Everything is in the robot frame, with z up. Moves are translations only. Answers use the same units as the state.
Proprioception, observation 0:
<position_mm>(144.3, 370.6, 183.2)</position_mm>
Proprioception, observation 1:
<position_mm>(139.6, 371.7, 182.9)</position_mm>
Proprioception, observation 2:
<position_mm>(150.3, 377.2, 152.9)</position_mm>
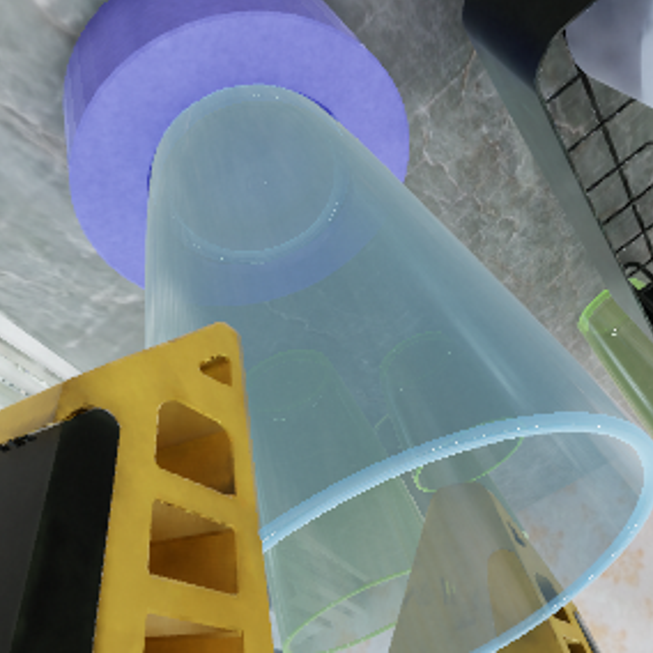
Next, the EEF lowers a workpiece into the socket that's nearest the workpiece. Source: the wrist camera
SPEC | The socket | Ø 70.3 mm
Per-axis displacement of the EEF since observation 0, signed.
(6.0, 6.6, -30.3)
